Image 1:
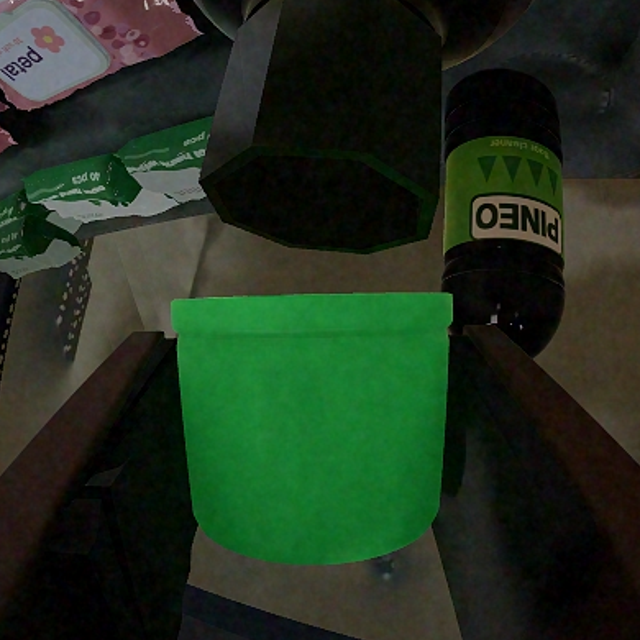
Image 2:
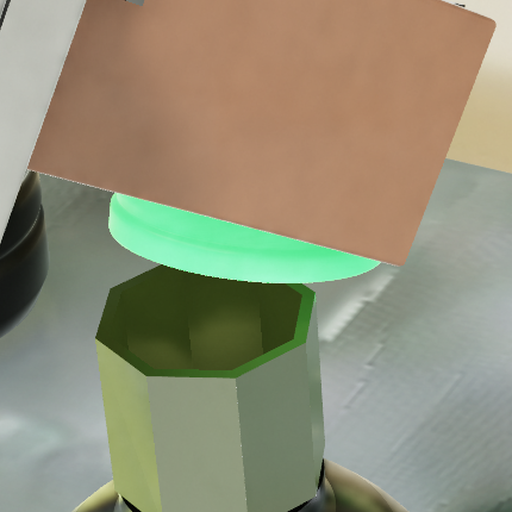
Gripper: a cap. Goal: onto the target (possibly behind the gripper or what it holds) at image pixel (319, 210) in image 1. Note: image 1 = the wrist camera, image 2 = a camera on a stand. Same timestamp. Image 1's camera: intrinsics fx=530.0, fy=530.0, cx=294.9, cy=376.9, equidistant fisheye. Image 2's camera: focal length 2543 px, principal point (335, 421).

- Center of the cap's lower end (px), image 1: (311, 294)
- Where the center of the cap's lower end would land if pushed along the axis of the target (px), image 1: (319, 232)
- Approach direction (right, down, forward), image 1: [0.13, -0.98, 0.12]
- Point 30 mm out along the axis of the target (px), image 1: (279, 511)

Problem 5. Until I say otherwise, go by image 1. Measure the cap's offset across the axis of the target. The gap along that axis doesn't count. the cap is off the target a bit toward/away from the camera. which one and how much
away, 6 mm
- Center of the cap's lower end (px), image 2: (247, 239)
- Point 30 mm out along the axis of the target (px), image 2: (185, 73)

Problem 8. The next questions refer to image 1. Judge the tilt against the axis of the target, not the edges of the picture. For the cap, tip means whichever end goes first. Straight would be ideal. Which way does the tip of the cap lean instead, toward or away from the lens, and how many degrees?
Toward the lens, 16°

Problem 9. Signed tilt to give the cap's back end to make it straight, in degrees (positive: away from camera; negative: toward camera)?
-16°
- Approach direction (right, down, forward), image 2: [0.04, 0.80, 0.60]
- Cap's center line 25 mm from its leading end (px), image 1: (316, 510)
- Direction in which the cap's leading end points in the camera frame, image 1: [-0.03, -0.99, -0.16]
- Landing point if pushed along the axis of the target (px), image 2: (251, 295)

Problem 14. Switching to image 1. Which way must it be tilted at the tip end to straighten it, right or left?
right
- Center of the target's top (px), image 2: (207, 314)

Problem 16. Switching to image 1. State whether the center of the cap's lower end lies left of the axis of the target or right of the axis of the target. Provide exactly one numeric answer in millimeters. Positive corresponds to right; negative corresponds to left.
0
